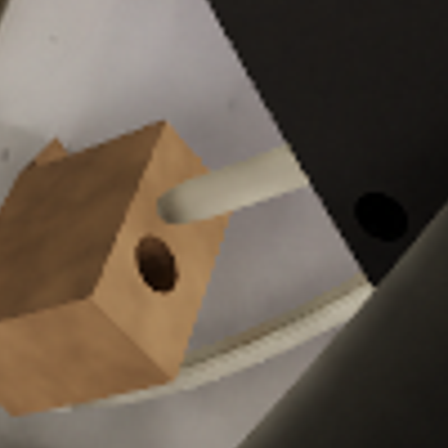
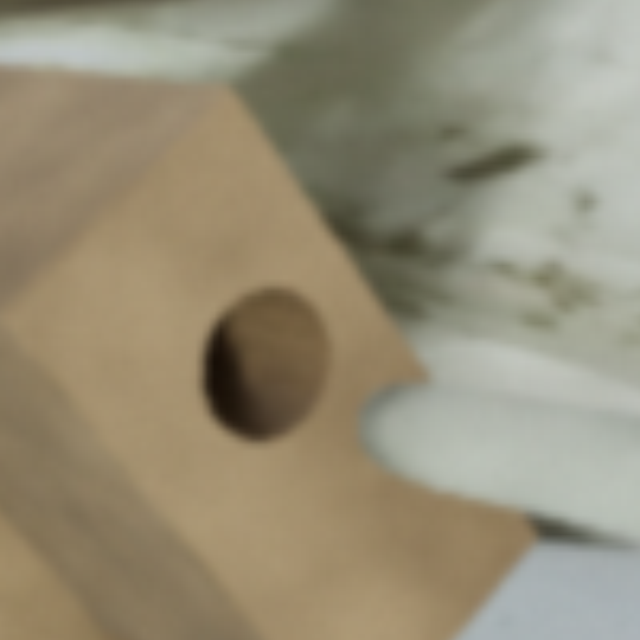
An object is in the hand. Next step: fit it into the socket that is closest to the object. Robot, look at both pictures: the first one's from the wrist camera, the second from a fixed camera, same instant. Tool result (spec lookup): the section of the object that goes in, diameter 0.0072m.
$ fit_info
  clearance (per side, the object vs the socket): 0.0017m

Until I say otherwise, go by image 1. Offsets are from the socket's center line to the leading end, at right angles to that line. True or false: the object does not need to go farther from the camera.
True
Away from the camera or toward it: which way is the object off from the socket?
away
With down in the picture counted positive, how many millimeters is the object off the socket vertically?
-8 mm
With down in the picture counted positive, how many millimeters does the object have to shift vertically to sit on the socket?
8 mm
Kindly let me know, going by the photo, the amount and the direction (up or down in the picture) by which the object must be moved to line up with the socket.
Down, 8 mm
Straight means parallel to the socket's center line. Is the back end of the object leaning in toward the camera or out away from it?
toward
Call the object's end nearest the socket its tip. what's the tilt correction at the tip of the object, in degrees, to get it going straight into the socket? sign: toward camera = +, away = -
+3°
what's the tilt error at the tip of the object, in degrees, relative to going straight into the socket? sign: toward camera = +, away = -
-3°
